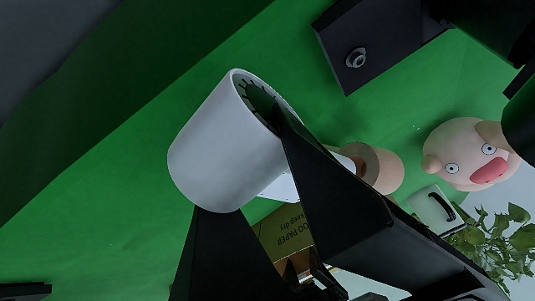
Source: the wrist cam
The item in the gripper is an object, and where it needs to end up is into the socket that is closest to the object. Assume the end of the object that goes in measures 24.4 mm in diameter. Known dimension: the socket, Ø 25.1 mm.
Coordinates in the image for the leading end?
[343, 170]
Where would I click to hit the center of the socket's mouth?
[353, 167]
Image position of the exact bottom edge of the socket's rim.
[352, 181]
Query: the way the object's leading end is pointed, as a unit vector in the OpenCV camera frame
[0.63, 0.18, 0.75]
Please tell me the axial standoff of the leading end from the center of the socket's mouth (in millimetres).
15.8 mm
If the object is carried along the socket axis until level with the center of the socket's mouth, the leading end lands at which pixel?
[352, 171]
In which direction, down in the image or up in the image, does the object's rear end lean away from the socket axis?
Up
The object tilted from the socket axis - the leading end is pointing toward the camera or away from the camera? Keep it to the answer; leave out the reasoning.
Away
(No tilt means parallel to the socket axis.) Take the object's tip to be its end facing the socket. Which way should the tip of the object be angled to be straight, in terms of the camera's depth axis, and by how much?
Toward the camera, 9°
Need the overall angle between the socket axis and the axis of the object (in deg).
10°
